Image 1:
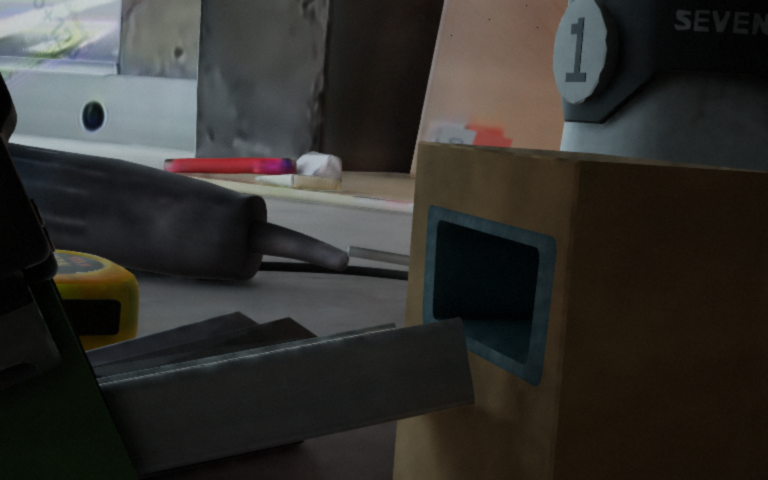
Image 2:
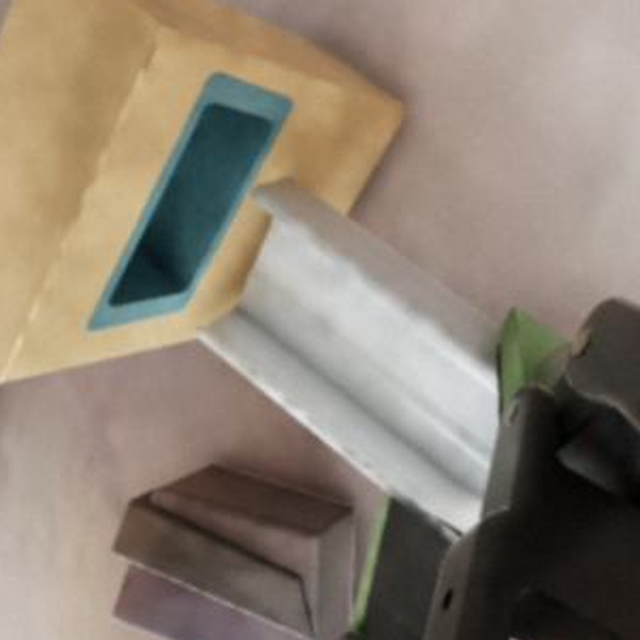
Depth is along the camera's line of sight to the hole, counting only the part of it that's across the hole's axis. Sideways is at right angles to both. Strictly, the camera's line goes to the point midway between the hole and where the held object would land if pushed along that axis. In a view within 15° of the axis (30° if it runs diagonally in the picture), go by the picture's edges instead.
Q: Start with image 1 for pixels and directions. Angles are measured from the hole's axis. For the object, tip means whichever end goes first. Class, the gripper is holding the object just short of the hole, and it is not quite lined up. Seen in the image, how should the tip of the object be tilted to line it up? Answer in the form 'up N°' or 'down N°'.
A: down 12°
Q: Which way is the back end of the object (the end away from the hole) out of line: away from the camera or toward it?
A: Away from the camera
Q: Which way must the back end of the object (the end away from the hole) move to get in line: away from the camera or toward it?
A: Toward it
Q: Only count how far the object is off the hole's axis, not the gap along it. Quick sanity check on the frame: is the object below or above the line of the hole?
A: Below
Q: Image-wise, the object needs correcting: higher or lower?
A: Higher
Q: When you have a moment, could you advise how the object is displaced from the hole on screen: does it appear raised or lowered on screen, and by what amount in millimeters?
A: Lowered, 15.0 mm
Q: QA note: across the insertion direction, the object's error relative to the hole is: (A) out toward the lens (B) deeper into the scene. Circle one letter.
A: B
